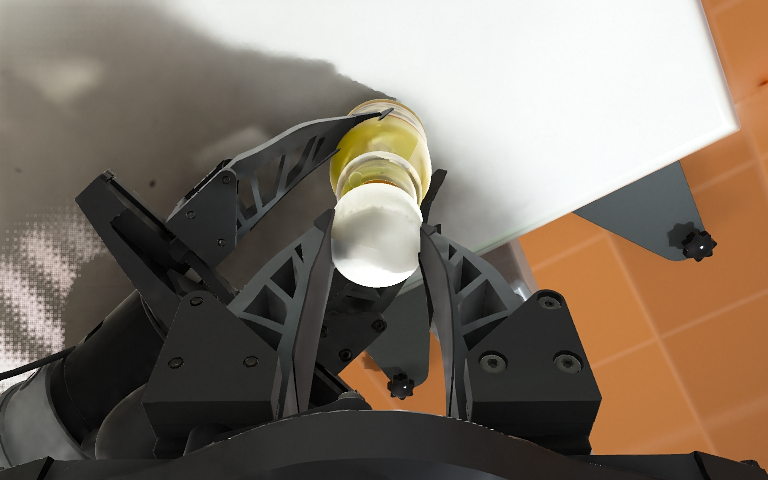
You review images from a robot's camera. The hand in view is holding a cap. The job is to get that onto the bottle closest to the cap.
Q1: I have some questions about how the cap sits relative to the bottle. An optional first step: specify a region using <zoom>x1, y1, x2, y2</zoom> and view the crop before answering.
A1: <zoom>310, 160, 480, 330</zoom>
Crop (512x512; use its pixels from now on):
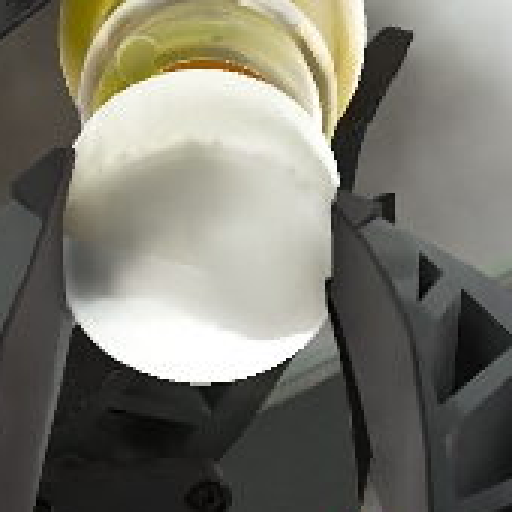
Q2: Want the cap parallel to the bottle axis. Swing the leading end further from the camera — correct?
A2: Yes
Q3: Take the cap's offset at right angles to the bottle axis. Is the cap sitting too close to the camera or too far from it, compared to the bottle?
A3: Too far
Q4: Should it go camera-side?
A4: Yes.
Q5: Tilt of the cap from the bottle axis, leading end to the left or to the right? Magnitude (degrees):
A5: Left, 1.2 degrees
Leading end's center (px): (202, 193)
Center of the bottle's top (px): (200, 144)
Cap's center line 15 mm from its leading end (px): (201, 260)
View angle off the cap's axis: 28.7 degrees
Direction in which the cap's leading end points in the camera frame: [0.00, -0.50, 0.86]
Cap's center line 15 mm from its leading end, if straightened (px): (198, 253)
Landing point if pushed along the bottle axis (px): (203, 168)
